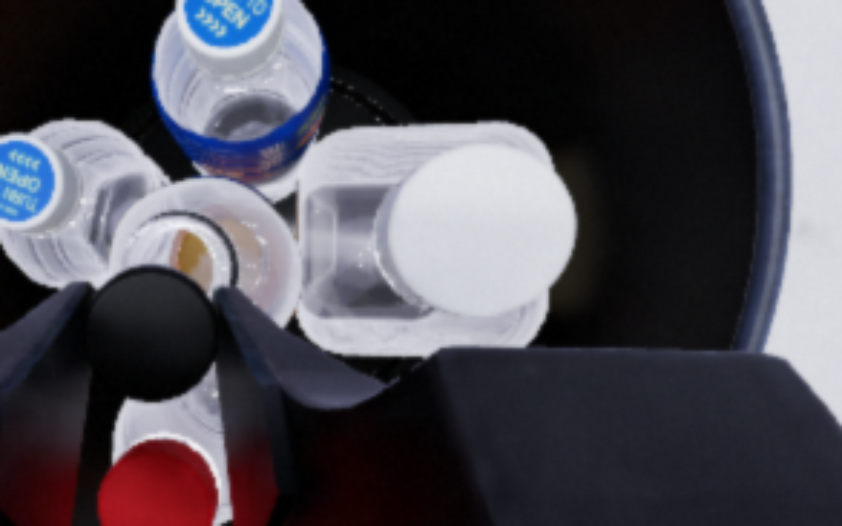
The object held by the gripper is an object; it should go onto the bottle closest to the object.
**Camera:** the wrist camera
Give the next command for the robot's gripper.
Tilt the object's rear end 11.7° to the left and 2.2° toward the top of the picture, pivoting on its leading end. Shift the object 2.7 mm to the right and 13.3 mm toward the top of the picture. Then slide it straight on.
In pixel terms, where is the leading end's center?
[152, 328]
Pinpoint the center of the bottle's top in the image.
[168, 271]
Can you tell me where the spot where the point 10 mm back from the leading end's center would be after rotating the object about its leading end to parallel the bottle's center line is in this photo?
[141, 333]
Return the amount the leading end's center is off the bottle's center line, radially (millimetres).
13.6 mm
